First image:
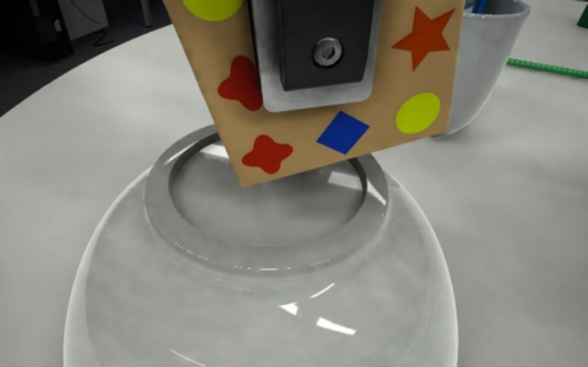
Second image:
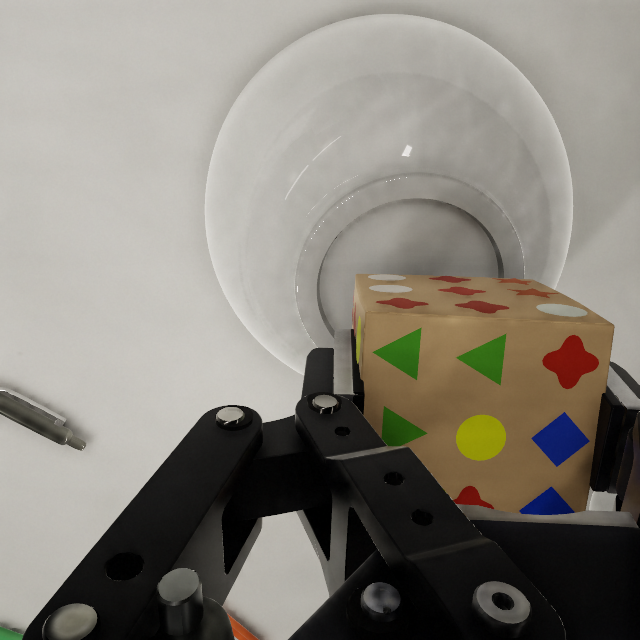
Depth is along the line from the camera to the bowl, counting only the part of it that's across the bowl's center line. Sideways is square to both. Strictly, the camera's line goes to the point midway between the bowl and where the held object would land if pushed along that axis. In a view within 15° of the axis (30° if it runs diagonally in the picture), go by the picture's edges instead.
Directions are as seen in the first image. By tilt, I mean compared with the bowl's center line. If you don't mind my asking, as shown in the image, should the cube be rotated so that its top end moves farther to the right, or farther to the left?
Its top end should move 13° farther to the right.
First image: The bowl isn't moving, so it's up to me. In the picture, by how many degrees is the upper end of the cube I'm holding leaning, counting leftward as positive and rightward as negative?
13°
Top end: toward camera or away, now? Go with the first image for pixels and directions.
toward
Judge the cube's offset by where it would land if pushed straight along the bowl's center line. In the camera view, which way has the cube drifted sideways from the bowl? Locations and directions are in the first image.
To the right
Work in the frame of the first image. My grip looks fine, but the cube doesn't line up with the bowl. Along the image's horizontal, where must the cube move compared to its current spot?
To the left of it.
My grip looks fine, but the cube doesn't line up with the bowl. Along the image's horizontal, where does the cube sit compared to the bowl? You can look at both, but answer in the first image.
To the right of it.
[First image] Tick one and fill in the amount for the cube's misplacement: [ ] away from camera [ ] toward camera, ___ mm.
Away from camera, 10.8 mm
